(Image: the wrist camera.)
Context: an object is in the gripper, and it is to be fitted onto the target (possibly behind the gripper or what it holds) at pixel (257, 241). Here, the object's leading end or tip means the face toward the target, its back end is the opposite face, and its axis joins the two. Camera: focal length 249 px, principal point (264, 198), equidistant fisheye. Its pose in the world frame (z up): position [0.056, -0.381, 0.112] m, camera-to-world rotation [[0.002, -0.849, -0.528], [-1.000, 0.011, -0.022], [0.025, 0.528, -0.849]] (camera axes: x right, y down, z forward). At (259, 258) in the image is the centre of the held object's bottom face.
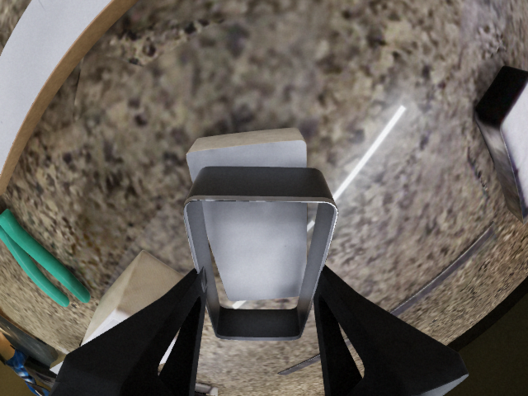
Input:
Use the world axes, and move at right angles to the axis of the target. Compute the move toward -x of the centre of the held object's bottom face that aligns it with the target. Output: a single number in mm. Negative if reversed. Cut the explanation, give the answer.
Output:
-8.7
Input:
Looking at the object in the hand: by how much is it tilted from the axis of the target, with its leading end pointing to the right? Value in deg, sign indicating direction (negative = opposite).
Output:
1
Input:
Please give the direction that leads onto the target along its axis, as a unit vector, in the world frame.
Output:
[0.00, 0.00, -1.00]
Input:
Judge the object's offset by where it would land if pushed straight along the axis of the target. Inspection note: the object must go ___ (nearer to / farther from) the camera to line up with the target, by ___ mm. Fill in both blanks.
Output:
Nearer to, 8.7 mm
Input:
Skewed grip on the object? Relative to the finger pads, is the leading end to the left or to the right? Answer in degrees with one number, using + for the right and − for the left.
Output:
0
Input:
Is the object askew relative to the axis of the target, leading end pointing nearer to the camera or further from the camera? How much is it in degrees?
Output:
Nearer, 2°
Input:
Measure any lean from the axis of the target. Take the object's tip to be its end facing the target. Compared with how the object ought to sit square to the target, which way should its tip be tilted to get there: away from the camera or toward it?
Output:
Away from the camera
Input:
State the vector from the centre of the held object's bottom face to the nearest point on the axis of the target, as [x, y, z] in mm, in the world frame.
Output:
[8.7, 0.5, 0.0]
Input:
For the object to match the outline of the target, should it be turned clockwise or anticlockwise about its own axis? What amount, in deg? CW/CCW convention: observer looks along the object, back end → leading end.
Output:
Anticlockwise, 7°
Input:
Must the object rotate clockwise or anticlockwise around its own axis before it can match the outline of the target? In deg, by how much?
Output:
Anticlockwise, 7°
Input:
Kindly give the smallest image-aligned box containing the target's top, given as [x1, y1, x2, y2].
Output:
[183, 138, 307, 301]
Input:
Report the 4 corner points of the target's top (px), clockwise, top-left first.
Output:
(183, 151), (307, 138), (305, 296), (227, 301)
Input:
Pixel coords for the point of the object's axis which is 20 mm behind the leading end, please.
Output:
(258, 289)
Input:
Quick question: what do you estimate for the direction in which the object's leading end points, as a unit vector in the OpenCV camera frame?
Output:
[-0.01, -0.55, 0.83]
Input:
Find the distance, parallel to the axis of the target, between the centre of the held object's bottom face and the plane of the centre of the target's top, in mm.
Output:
3.0 mm
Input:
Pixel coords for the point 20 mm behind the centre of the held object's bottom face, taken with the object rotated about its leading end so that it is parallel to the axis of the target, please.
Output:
(259, 289)
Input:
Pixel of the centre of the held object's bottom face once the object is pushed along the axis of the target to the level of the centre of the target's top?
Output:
(259, 254)
